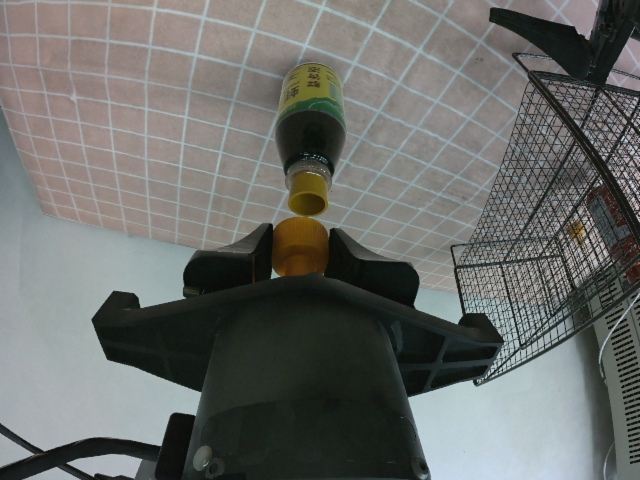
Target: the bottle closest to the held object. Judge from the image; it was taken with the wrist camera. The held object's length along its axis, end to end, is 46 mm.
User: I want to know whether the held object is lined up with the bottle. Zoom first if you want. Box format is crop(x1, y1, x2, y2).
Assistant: crop(240, 140, 410, 310)
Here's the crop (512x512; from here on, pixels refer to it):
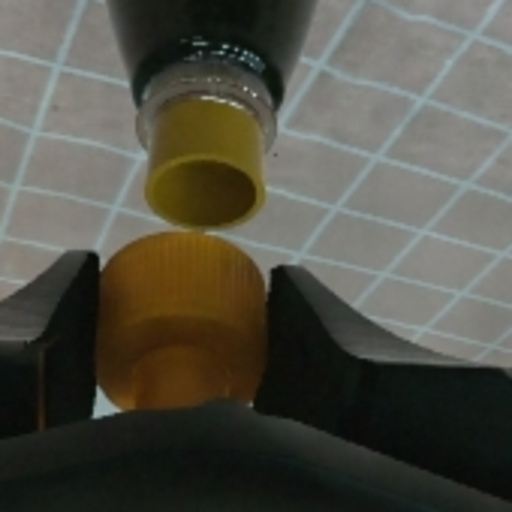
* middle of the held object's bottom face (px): (181, 294)
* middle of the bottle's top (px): (205, 194)
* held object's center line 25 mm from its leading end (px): (179, 398)
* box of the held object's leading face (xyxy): [96, 229, 266, 352]
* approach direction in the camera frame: [0.00, -0.83, 0.55]
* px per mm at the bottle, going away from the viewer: 3.1
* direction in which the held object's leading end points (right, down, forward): [-0.03, -0.69, 0.72]
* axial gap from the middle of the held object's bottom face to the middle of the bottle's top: 30.4 mm
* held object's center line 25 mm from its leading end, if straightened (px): (176, 417)
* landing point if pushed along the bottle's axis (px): (186, 169)

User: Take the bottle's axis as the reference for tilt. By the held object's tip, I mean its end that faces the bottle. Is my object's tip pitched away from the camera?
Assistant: Yes.

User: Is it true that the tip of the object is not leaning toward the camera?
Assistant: Yes

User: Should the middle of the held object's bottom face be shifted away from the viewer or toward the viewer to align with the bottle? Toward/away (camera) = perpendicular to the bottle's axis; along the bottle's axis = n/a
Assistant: away

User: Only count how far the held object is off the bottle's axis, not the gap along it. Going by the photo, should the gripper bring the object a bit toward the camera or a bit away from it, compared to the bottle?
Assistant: A bit away from the camera, 7.8 mm.
